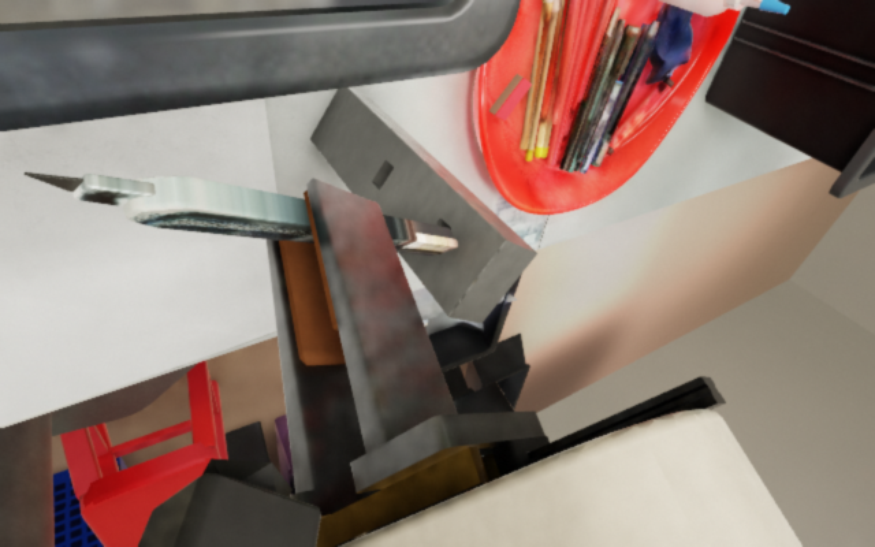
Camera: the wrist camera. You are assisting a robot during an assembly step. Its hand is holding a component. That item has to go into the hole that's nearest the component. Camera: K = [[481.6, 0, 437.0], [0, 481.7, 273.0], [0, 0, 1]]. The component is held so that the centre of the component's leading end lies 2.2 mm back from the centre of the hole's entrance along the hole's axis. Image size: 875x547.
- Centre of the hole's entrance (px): [437, 235]
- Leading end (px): [444, 243]
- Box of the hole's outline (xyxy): [423, 216, 451, 253]
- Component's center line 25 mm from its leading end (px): [408, 238]
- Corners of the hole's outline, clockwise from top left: [440, 216], [451, 228], [433, 253], [423, 241]
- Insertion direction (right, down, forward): [0.65, 0.18, 0.73]
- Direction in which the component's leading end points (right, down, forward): [0.59, 0.03, 0.81]
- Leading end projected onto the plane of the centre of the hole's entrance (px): [448, 244]
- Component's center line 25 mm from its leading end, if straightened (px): [404, 228]
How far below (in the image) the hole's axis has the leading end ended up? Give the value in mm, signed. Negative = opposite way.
2.2
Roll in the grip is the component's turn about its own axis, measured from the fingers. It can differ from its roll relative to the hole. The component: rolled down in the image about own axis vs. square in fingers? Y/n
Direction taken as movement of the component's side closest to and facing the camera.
Yes
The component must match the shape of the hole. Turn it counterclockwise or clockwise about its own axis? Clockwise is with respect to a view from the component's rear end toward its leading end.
Counterclockwise
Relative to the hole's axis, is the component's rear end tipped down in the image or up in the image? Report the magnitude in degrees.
7 deg down
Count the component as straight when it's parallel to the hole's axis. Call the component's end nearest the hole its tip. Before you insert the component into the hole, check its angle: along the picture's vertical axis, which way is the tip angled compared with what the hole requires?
Up
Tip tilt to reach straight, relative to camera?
8° toward the camera.
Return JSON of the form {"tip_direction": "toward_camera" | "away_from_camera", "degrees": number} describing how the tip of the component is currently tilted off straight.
{"tip_direction": "away_from_camera", "degrees": 8}
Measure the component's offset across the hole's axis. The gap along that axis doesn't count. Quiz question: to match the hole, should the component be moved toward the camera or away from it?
Away from it
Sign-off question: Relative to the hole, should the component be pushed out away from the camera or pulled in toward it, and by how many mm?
Out away from the camera, 8.3 mm
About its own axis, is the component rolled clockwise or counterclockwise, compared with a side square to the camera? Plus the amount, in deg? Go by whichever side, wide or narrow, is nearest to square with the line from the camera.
26 deg counterclockwise
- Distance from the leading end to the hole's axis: 8.6 mm
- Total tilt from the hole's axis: 10 deg
